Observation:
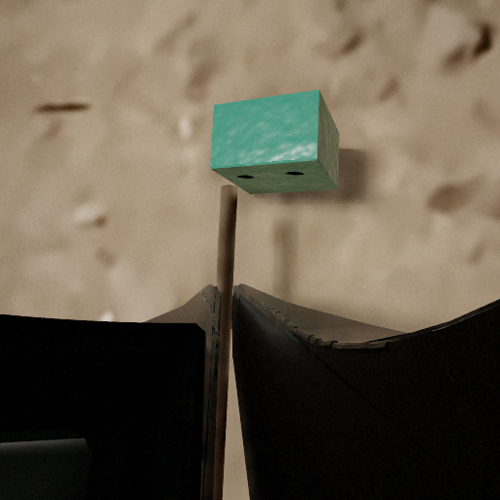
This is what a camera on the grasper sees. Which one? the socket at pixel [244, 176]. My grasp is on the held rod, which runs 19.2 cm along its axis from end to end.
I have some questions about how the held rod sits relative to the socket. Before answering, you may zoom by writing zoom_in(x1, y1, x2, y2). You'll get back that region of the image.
zoom_in(160, 130, 320, 290)
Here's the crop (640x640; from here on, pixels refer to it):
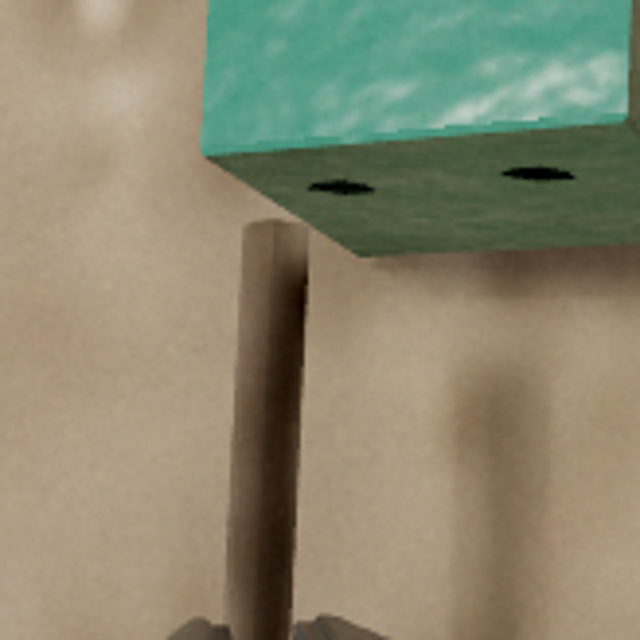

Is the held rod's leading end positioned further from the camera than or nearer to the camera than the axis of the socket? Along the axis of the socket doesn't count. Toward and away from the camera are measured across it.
nearer

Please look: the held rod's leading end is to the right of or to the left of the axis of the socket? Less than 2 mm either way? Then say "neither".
left

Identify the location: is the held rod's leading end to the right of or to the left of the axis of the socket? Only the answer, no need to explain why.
left

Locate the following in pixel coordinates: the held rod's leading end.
(279, 224)

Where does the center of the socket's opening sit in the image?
(338, 187)

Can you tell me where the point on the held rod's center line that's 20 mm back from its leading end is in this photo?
(263, 507)

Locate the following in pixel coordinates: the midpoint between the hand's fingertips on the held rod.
(256, 596)

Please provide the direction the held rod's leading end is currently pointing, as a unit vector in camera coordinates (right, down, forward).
[0.05, -0.99, 0.10]

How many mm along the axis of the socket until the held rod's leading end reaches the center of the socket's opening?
5.5 mm

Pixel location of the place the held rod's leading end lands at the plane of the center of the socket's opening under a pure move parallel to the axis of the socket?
(283, 148)

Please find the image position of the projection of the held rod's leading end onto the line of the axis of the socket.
(335, 258)
